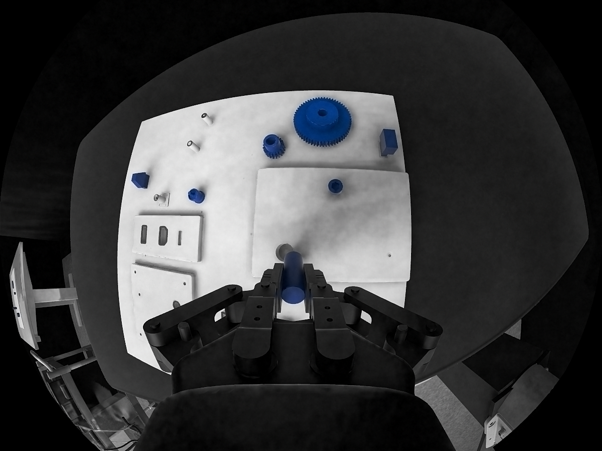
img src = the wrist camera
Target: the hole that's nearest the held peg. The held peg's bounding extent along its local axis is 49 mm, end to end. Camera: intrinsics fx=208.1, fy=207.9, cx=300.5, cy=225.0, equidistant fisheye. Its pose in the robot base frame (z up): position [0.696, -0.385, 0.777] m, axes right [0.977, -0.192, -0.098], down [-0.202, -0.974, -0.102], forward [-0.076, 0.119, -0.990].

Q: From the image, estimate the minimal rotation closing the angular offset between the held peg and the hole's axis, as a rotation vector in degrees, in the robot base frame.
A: [-27, -2, 0]

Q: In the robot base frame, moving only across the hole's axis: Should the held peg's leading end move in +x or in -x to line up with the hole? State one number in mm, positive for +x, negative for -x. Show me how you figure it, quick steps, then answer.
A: Move right ≈ -9.0 mm, along [0.98, -0.19, 0.00]
Move down in the image ≈ -5.7 mm, along [-0.19, -0.98, 0.00]
x: -9.0 × 0.98 + -5.7 × -0.19 = -7.7 mm
Answer: -7.7

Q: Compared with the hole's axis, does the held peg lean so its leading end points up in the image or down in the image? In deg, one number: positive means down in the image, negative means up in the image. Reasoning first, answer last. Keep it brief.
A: Leading end at (293, 259)
30 mm back along its center line: (293, 279)
If it were straight, that would be at (288, 261)
The difference has a component of 18.0 px down in the image
At about 1.35 px/mm, that's 18.0 / 1.35 = 13.3 mm
Its back end leans asin(13.3 / 30) = 26° that way, so its leading end points up in the image
Answer: -26

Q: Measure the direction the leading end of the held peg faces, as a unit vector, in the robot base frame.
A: [-0.03, 0.46, -0.89]

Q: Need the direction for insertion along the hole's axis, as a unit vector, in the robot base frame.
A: [0.00, 0.00, -1.00]

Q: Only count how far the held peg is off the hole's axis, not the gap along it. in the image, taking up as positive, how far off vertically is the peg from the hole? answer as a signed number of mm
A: -5.7 mm

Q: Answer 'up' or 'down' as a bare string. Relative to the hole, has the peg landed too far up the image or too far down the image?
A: down

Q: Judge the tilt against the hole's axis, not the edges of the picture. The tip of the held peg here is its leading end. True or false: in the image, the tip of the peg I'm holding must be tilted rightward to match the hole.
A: True

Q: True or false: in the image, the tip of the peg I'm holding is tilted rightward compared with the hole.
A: False
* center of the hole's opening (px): (284, 252)
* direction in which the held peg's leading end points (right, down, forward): [-0.03, -0.35, 0.94]

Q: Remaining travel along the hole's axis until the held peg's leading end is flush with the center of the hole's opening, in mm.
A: Unclear from nearly end-on: probably 1 to 21 mm. A look from the side would help.
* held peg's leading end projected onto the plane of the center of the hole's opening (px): (294, 258)
